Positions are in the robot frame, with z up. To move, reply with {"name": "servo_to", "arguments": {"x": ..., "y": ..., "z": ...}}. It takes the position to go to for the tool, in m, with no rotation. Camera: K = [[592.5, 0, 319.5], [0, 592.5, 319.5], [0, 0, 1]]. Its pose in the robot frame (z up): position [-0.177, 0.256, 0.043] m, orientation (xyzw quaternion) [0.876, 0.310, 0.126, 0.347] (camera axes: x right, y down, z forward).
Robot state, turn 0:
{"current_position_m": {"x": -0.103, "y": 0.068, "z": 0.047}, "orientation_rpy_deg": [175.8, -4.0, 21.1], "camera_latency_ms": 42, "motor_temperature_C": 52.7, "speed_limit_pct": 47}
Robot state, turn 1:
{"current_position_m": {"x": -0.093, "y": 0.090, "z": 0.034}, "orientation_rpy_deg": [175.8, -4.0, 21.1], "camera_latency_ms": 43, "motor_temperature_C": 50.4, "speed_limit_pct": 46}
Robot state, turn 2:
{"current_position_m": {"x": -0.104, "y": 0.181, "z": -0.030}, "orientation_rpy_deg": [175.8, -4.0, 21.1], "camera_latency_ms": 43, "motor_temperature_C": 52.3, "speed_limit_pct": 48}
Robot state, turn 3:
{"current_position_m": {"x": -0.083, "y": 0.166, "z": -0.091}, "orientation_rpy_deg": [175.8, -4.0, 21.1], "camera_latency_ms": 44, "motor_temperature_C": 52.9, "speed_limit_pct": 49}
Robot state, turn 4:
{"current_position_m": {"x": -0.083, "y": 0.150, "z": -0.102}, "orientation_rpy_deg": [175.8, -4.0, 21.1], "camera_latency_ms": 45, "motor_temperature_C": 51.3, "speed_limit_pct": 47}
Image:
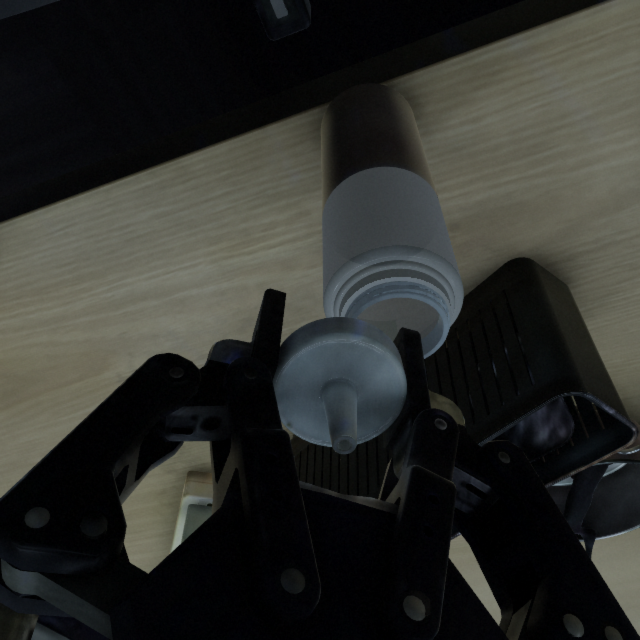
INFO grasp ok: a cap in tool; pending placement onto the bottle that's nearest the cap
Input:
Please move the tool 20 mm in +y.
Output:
{"name": "servo_to", "arguments": {"x": -0.083, "y": 0.170, "z": -0.102}}

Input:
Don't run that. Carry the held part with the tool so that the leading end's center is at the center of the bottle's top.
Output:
{"name": "servo_to", "arguments": {"x": -0.067, "y": 0.162, "z": -0.121}}
